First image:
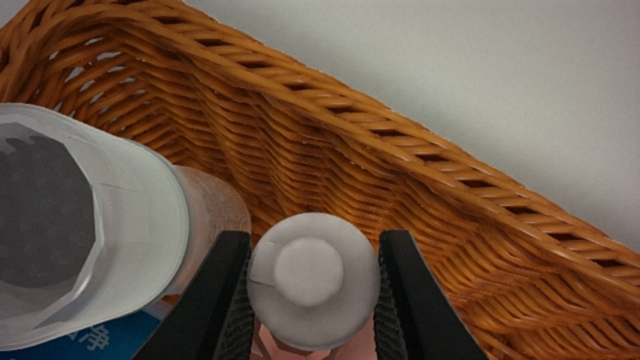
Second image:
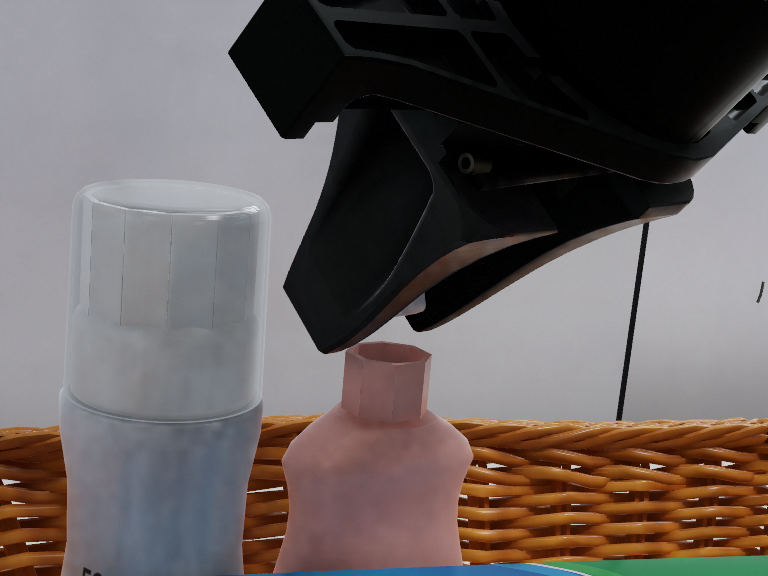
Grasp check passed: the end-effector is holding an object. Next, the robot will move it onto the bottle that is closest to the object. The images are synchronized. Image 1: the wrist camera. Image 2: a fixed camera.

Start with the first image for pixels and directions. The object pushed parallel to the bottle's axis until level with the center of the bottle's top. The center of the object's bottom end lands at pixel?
[316, 286]

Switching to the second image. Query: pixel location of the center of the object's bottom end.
[373, 316]

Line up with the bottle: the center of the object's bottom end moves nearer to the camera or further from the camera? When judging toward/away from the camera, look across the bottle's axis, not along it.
Nearer

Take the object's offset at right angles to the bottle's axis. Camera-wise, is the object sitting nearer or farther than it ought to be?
farther

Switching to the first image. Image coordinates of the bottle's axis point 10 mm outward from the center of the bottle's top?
[295, 338]

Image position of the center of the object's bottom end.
[315, 288]

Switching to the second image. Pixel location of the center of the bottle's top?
[389, 352]

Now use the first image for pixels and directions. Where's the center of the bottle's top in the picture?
[298, 330]

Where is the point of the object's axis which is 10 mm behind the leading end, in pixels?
[313, 280]

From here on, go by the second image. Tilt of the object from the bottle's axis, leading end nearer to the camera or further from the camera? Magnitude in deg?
10° nearer

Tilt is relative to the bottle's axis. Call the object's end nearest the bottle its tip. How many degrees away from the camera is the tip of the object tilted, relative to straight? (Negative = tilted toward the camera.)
-10°

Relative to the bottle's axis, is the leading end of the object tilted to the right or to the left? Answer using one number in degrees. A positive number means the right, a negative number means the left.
11

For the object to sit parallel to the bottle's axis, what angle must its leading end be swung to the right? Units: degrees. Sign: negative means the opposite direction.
-11

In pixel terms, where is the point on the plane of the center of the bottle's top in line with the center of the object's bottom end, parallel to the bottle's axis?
[371, 340]

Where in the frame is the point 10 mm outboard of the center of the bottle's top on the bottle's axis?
[393, 310]

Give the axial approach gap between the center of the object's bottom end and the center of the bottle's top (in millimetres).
6.0

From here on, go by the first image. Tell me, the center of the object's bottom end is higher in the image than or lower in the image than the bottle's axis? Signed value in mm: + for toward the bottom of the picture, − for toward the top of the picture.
-9.5

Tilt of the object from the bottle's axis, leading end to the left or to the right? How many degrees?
0°
